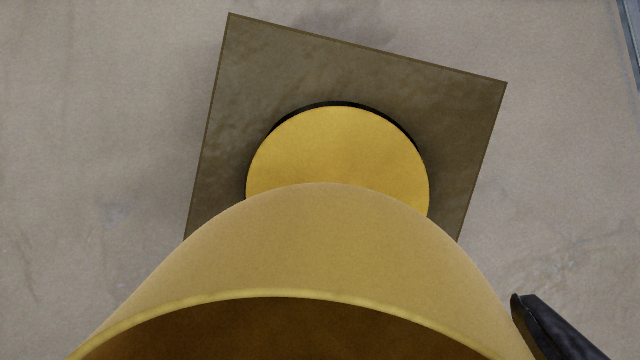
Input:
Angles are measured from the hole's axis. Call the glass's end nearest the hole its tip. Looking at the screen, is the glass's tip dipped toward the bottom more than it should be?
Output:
No
